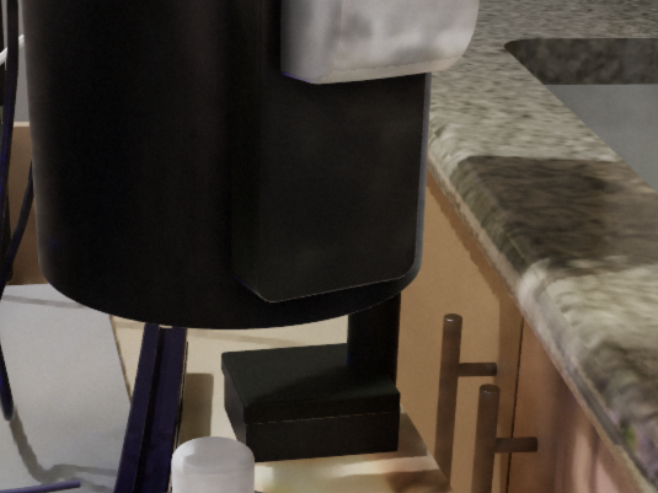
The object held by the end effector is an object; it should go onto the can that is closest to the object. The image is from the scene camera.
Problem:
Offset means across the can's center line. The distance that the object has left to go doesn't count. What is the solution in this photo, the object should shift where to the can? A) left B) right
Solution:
A

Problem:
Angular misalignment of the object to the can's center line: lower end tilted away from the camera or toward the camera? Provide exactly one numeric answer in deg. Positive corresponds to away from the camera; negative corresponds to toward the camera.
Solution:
0

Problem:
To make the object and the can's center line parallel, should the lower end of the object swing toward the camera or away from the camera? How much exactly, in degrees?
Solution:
0 degrees

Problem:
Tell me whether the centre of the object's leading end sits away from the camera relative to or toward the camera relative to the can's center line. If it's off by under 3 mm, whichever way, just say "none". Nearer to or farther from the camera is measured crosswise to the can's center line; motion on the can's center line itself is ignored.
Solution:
none

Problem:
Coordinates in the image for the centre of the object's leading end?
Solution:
[231, 254]

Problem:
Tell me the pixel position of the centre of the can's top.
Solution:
[213, 451]

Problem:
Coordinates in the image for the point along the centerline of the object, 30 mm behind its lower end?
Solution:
[230, 31]

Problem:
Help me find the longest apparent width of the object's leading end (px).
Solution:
383 px

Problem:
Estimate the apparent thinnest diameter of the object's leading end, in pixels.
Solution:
137 px

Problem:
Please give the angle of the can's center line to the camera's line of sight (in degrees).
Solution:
62 degrees

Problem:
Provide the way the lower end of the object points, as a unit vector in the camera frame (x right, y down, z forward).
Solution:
[-0.02, 0.90, 0.44]

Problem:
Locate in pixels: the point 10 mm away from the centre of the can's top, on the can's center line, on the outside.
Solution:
[212, 389]

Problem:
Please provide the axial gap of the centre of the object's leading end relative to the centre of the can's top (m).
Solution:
0.030 m

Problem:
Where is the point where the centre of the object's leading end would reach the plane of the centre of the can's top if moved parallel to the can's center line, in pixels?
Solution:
[230, 453]

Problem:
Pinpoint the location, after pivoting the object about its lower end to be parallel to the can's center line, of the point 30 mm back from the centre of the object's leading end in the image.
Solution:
[231, 31]

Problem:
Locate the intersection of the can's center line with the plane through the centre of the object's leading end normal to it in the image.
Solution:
[212, 253]
